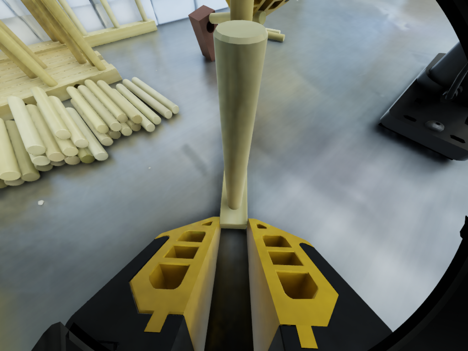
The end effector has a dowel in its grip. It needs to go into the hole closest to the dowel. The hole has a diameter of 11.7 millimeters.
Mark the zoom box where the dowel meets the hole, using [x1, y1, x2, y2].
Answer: [170, 0, 270, 100]
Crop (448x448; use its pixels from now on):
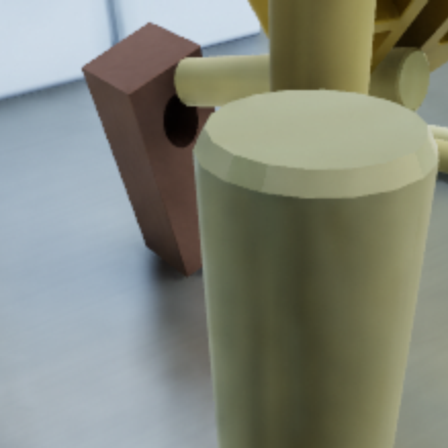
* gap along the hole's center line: 5.1 mm

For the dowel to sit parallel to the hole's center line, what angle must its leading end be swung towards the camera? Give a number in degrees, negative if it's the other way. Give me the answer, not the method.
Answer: 3
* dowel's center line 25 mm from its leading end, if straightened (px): (236, 107)
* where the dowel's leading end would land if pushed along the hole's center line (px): (178, 77)
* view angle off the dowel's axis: 30°

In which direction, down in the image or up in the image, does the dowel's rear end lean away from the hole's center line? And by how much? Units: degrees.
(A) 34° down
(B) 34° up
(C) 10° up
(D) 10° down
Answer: C

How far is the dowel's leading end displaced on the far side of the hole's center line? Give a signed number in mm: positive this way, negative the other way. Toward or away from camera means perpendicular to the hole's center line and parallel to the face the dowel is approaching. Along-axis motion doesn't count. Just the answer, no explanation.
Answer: -3.3
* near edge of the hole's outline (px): (164, 112)
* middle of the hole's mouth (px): (181, 121)
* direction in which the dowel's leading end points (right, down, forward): [-0.59, -0.59, 0.56]
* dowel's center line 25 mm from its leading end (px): (236, 82)
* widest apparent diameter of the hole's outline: 55 px
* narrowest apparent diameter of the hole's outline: 35 px
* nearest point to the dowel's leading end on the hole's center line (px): (189, 126)
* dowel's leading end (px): (188, 82)
